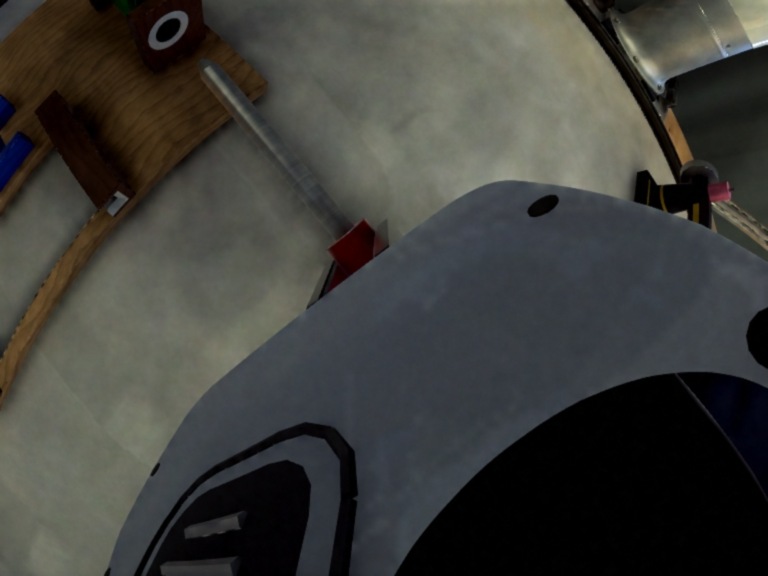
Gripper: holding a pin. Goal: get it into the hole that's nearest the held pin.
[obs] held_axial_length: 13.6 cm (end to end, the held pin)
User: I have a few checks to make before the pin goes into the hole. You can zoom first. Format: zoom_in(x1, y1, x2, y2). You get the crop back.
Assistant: zoom_in(130, 0, 260, 130)
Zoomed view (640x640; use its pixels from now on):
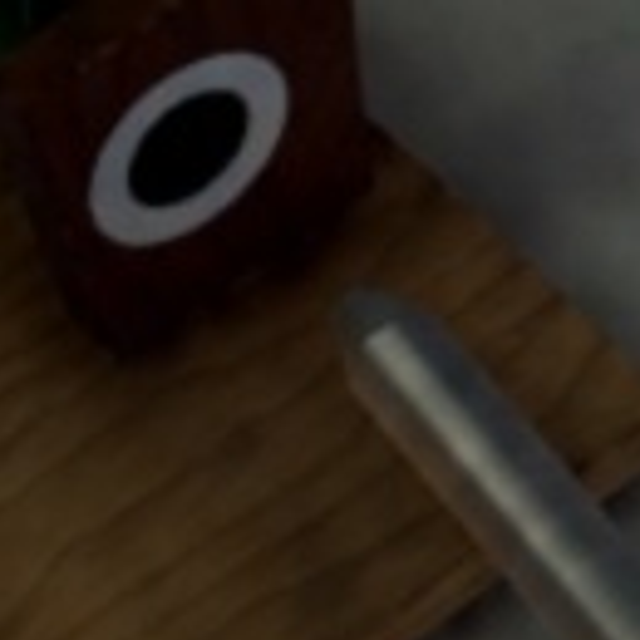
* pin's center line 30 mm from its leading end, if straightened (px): [558, 505]
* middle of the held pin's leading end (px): [348, 299]

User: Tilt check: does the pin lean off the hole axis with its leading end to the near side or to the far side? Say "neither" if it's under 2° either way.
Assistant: neither
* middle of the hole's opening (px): [188, 149]
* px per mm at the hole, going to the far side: 6.4
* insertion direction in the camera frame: [-0.67, -0.69, -0.26]
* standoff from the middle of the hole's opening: 28 mm

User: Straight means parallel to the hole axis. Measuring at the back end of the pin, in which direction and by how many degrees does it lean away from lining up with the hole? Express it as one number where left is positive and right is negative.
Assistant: +4.2°

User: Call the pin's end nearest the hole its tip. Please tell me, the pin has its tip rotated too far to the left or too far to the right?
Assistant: Too far to the right.
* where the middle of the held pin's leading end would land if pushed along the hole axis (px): [187, 144]
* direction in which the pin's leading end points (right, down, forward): [-0.62, -0.74, -0.26]
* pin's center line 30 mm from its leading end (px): [537, 523]
